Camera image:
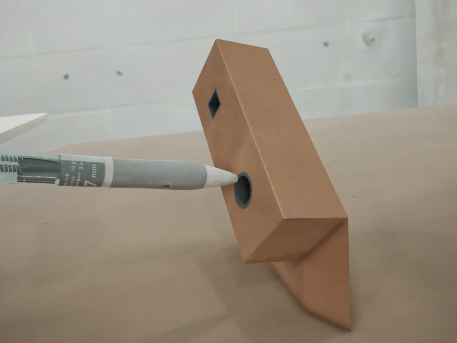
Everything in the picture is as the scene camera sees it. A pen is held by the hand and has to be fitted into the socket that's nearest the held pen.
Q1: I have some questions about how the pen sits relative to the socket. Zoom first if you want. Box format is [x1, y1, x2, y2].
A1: [140, 100, 270, 230]
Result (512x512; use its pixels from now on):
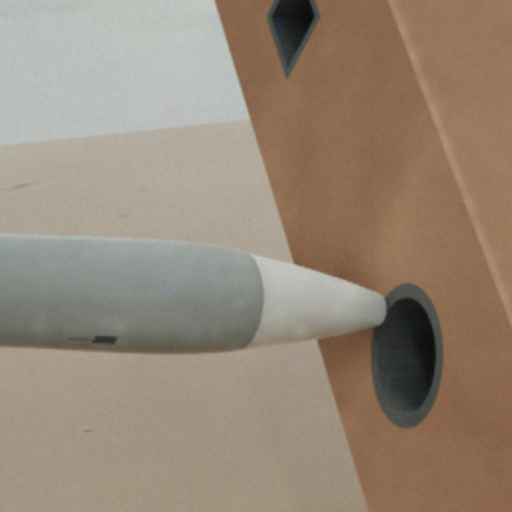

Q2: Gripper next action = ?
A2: Shift the pen 5 mm down in the image and 5 mm closer to the camera. Then slide it straight in.

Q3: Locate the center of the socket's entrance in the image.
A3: [405, 355]

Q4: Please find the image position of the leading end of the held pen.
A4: [379, 309]

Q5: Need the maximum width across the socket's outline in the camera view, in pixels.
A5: 116

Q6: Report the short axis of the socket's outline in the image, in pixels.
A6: 58

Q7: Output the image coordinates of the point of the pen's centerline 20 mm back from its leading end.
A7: [200, 300]

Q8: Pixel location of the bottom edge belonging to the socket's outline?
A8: [404, 414]

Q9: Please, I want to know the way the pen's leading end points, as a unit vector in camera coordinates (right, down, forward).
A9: [0.87, 0.05, 0.48]

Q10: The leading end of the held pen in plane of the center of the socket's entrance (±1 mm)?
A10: Yes

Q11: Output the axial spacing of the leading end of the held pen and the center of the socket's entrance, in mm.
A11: 0

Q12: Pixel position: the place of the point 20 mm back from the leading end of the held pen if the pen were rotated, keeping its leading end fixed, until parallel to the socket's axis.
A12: [198, 303]

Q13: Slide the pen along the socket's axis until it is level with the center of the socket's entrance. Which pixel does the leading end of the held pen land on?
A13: [381, 309]
